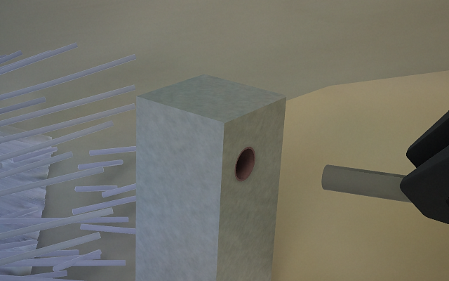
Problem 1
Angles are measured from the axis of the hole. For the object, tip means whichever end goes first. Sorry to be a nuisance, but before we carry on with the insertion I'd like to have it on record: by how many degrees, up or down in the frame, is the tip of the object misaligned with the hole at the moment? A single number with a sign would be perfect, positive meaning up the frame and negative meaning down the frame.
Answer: -9°

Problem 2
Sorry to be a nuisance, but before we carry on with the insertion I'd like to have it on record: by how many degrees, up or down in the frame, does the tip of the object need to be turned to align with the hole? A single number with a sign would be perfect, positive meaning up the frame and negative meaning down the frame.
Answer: +9°

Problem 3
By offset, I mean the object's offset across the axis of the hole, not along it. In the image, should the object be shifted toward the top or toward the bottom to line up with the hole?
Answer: Toward the bottom

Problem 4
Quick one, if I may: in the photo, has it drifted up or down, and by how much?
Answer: Up, 4.1 mm

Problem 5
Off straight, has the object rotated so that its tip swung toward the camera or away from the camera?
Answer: Toward the camera

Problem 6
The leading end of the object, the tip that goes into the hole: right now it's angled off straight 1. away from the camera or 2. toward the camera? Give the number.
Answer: 2
